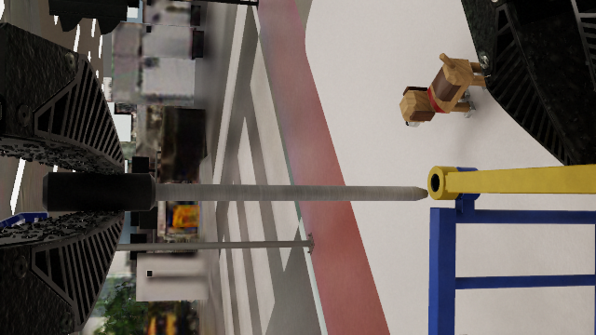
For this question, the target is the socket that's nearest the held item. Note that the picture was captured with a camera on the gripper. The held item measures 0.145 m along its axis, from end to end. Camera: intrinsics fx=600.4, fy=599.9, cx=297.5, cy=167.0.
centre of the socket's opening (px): [435, 182]
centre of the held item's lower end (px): [425, 193]
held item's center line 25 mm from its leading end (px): [372, 193]
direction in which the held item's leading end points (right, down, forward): [0.93, 0.02, 0.37]
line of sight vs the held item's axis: 56 deg
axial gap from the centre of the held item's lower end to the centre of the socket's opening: 3 mm
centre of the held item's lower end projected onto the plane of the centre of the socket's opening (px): [431, 193]

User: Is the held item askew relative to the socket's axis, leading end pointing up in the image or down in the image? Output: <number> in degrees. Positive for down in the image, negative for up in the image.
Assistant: -1

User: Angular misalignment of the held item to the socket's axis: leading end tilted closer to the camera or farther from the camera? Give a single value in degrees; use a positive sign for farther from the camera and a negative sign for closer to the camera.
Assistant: +6

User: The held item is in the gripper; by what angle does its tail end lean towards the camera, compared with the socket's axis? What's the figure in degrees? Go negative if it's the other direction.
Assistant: +6

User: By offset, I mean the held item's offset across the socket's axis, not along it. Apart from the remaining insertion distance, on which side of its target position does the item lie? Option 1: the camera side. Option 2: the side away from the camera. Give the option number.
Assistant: 2

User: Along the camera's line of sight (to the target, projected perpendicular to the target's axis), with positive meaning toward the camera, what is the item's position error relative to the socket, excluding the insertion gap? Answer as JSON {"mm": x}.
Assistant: {"mm": -3}

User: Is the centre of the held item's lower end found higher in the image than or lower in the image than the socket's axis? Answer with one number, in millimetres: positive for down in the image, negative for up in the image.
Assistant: +5

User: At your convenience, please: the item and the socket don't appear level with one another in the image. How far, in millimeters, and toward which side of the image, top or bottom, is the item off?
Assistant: Toward the bottom, 5 mm
